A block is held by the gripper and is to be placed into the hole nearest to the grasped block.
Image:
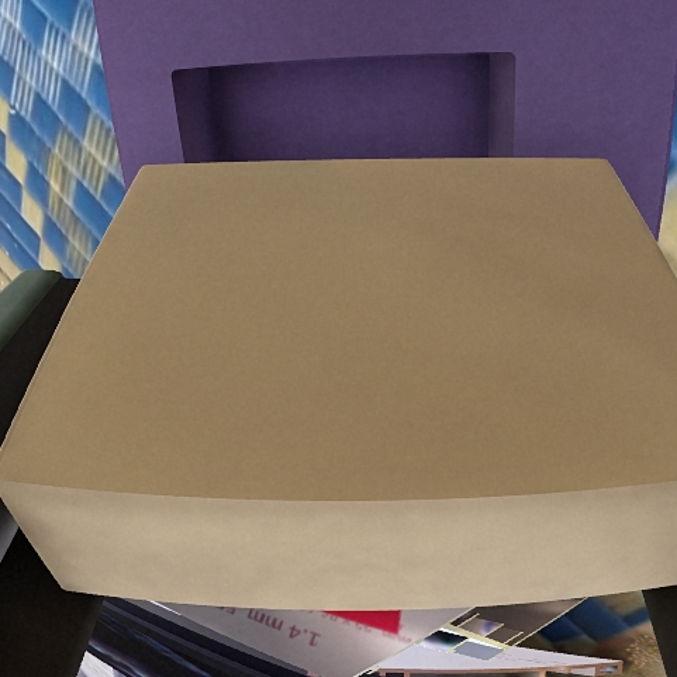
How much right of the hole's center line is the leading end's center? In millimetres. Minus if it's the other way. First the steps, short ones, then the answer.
Leading end at [376, 341], hole at [351, 215]
Gap along the axis ≈ 33.1 mm
Pushed straight in, it lands at [374, 216]
Its miss has a component of 23.3 px right
Scale that way ≈ 6.31 px/mm
Offset = 23.3 / 6.31 = 3.7 mm
=> +3.7

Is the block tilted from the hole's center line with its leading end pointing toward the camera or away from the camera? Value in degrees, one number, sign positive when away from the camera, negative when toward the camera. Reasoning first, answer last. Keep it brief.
If it were straight, the block would be seen about 36° from end-on
It's seen about 43° from end-on
Its back end leans 43 - 36 = 7° away from the camera, so its leading end points toward the camera
=> -7

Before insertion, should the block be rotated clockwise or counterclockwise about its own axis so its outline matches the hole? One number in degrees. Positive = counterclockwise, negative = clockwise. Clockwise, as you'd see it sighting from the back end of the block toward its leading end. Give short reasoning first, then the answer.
Across its leading end, its midline runs from [177, 341] to [575, 335]
Matched to the hole, that would run from [179, 346] to [576, 330]
So it's rolled about 2° clockwise
=> +2

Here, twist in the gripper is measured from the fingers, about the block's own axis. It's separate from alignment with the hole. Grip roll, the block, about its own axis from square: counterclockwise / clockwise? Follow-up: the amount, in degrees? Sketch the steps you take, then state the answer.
Across its leading end, its midline runs from [177, 341] to [575, 335]
Square in the fingers, that would run from [177, 339] to [574, 337]
So it's rolled about 1° counterclockwise
=> 1 degree counterclockwise

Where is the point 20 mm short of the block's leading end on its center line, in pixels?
[379, 479]

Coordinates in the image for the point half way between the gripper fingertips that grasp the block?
[381, 363]

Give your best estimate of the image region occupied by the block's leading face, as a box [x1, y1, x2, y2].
[138, 158, 610, 463]

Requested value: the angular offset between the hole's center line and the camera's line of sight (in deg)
26

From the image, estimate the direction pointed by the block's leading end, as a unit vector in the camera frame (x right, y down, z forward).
[0.00, -0.56, 0.83]
